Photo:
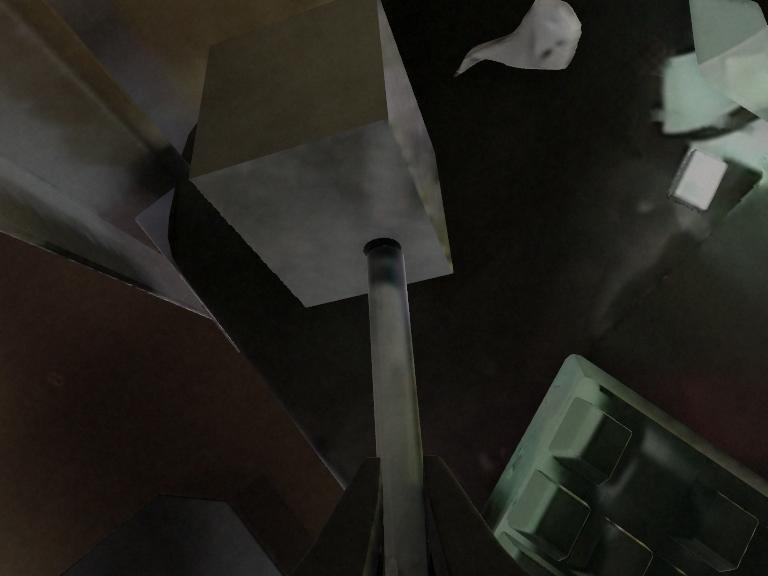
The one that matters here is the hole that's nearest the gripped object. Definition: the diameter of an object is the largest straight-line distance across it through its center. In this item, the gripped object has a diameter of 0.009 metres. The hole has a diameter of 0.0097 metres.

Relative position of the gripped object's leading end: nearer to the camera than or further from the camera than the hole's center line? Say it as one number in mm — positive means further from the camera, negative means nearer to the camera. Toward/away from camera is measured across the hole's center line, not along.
-4
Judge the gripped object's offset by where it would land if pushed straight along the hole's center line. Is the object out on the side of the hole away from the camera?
No
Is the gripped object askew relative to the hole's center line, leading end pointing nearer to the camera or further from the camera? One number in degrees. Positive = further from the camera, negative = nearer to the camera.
0
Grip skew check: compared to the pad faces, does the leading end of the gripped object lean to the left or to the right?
left
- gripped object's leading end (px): (384, 250)
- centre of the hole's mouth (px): (382, 249)
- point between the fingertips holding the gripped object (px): (402, 482)
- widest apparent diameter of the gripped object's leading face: 32 px
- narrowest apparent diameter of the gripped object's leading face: 19 px
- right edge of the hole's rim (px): (401, 247)
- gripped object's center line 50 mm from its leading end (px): (399, 451)
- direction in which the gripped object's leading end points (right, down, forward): [-0.06, -0.84, 0.54]
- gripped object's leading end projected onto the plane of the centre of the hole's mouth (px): (383, 240)
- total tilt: 0 degrees
